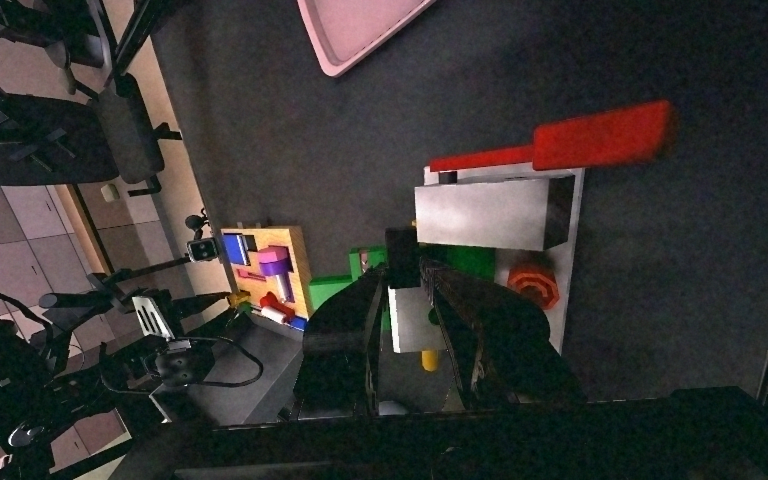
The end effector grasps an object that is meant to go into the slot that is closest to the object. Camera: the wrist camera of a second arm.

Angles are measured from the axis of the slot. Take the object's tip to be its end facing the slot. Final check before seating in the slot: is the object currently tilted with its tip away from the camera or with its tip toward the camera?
It is tilted with its tip 8° toward the camera.
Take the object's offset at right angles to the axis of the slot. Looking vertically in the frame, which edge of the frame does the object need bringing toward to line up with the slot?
The top edge
